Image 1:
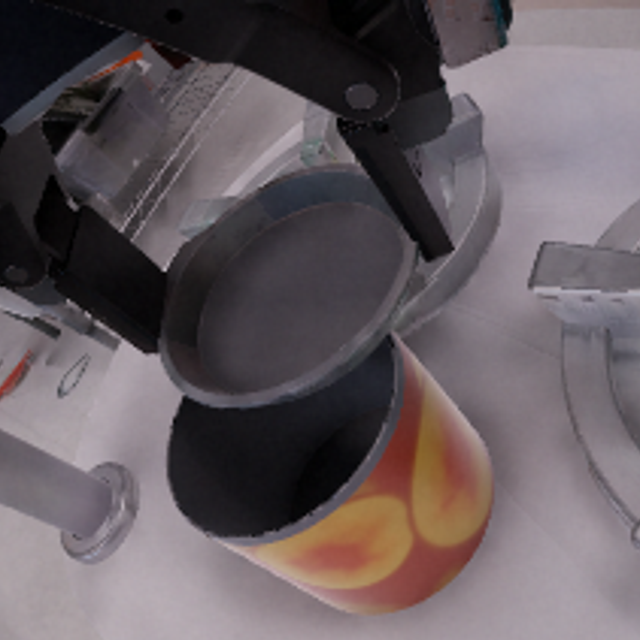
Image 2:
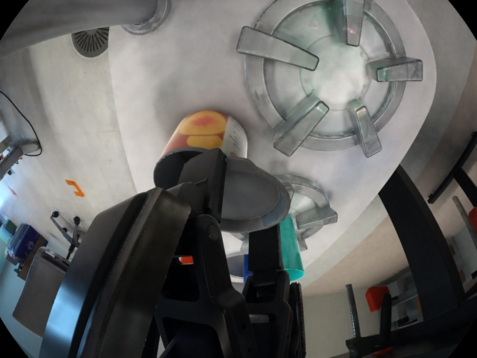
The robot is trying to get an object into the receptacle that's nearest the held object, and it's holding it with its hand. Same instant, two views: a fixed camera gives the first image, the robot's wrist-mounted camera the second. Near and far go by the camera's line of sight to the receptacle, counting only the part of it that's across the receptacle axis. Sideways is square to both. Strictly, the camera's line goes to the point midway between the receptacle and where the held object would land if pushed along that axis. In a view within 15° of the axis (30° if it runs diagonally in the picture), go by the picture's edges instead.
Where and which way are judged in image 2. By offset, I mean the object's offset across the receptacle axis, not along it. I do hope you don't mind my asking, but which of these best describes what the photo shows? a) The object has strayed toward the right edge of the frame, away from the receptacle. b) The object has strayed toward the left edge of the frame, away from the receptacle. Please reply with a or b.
a
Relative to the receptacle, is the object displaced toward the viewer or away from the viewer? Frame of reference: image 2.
Toward the viewer
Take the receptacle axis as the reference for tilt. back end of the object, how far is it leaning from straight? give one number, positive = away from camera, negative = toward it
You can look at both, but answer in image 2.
+4°
